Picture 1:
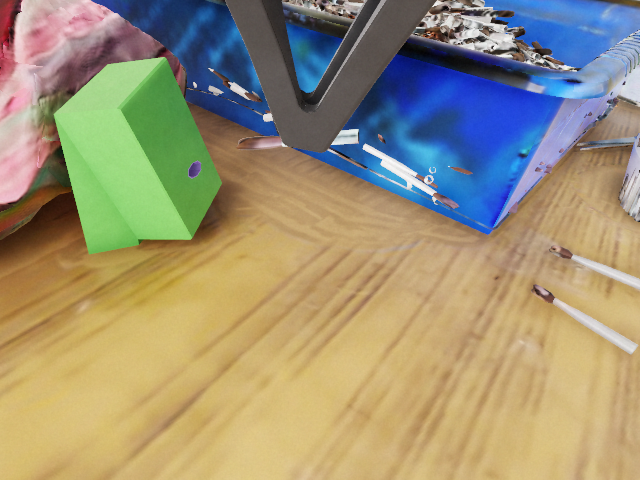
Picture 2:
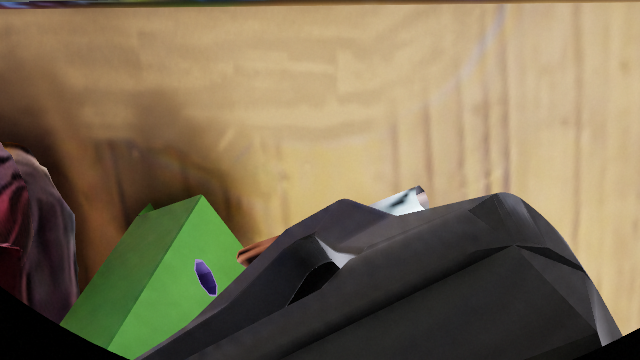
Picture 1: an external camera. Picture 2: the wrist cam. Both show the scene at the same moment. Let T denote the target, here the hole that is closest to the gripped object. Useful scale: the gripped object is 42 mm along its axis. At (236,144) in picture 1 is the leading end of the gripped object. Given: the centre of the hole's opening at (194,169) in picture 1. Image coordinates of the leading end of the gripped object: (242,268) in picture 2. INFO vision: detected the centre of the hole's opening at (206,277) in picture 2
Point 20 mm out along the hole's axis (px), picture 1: (246,167)
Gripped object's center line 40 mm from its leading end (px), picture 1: (353,136)
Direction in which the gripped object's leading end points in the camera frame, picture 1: [-0.98, 0.02, 0.20]
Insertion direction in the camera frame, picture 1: [-0.96, 0.00, 0.29]
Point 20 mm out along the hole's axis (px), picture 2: (276,259)
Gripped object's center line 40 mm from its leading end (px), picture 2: (413,201)
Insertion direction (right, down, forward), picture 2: [-0.83, 0.27, 0.49]
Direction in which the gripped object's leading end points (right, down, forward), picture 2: [-0.80, 0.35, 0.49]
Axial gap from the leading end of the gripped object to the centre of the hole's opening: 16.8 mm
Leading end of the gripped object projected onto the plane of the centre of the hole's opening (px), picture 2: (182,283)
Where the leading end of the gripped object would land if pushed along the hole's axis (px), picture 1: (193,146)

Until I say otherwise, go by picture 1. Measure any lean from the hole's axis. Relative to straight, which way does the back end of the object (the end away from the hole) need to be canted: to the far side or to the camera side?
Camera side

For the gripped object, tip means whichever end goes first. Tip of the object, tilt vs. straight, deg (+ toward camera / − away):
5.4°

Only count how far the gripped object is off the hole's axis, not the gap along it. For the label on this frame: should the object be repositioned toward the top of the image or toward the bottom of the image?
Bottom

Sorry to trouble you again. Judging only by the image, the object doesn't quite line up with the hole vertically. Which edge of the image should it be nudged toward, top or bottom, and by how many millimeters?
Bottom, 7.9 mm
